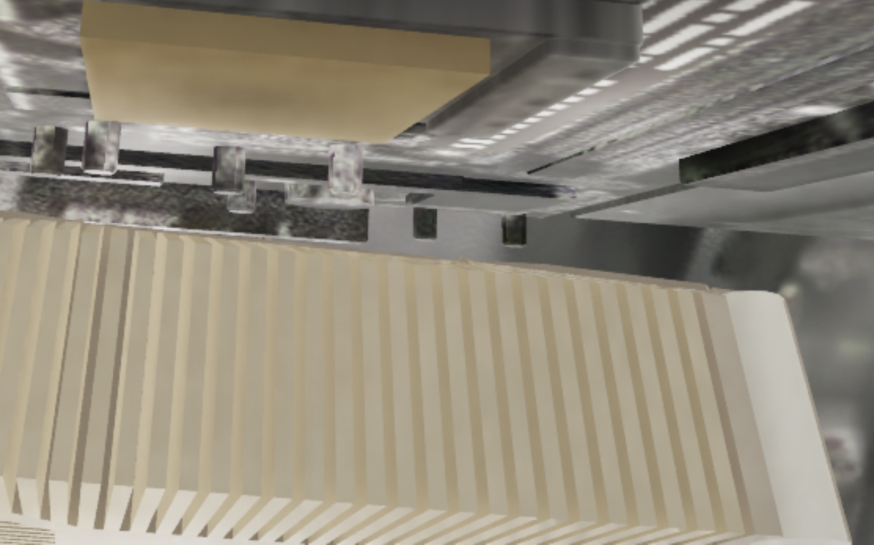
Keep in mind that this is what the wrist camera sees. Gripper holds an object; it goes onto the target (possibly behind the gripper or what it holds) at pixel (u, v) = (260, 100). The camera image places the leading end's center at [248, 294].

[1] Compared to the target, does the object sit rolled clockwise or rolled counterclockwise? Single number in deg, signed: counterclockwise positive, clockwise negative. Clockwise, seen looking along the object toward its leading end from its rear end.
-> -1
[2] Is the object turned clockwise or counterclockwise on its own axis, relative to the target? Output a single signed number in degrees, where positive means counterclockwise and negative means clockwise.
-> -1
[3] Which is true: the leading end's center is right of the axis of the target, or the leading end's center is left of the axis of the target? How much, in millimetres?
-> Left, 0.1 mm
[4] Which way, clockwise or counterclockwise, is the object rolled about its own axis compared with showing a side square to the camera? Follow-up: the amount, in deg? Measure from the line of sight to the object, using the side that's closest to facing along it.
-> Clockwise, 8 degrees
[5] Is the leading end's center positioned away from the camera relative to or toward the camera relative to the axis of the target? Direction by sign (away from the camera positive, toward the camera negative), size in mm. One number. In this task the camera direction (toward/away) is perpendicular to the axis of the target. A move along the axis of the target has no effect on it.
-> -0.8
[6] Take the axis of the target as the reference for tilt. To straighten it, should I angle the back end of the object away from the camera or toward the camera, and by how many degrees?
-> Away from the camera, 18 degrees
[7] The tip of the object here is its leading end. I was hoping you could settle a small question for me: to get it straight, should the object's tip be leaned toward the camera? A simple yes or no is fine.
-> Yes
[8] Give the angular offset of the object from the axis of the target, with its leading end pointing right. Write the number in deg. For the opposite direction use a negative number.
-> -1
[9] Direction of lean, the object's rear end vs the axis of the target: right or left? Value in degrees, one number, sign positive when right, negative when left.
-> 1
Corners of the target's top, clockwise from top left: [77, 36], [494, 73], [385, 145], [90, 120]
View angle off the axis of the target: 77 degrees
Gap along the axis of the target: 21.5 mm
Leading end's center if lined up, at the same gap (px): [249, 294]
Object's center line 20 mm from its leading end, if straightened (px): [236, 495]
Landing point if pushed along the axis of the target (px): [259, 99]
